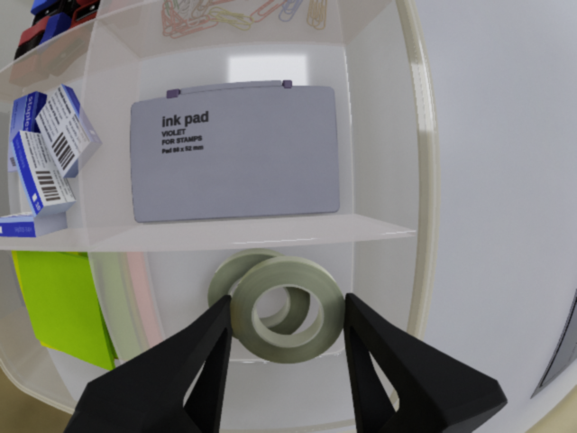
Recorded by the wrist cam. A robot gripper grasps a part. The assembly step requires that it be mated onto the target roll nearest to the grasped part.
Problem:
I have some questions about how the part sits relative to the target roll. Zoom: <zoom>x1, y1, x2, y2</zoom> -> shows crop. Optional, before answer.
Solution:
<zoom>110, 140, 400, 430</zoom>
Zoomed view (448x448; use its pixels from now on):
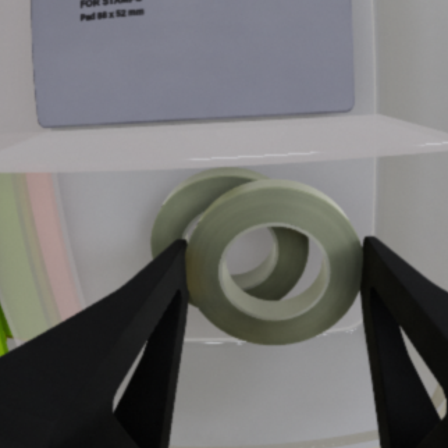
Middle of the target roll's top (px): (229, 251)

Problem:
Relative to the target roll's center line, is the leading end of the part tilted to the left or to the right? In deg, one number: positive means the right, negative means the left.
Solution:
3.7

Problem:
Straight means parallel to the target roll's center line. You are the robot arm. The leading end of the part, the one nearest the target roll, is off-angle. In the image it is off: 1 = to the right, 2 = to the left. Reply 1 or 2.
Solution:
1

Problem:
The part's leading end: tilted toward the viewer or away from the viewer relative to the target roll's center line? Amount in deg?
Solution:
Away, 4.3°

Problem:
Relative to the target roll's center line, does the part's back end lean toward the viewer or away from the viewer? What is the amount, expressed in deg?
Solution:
Toward, 4.3°
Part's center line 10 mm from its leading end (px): (274, 274)
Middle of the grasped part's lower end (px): (274, 259)
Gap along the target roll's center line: 6.8 mm
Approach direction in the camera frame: [-0.08, -0.14, 0.99]
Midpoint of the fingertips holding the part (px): (274, 256)
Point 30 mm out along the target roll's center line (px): (226, 304)

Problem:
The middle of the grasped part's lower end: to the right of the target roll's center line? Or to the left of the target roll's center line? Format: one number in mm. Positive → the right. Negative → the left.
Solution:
13.9

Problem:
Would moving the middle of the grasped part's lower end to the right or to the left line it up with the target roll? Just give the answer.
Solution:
Left
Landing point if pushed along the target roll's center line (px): (272, 250)
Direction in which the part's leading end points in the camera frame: [-0.01, -0.07, 1.00]
